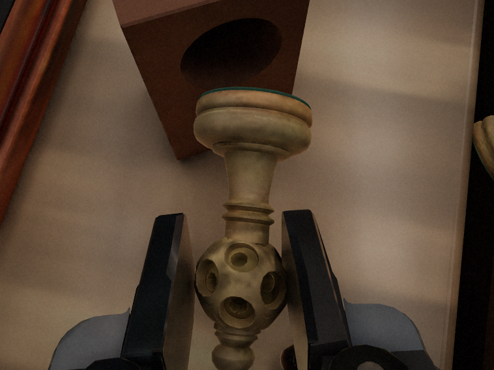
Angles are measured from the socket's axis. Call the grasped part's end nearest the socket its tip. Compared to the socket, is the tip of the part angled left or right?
Right.
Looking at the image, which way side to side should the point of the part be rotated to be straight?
Left
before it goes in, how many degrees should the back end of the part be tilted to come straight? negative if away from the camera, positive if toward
+7°
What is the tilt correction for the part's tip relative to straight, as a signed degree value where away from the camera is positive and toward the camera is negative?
+7°
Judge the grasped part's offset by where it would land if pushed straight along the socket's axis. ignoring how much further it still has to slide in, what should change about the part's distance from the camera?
make it farther
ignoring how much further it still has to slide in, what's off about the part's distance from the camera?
it's too close
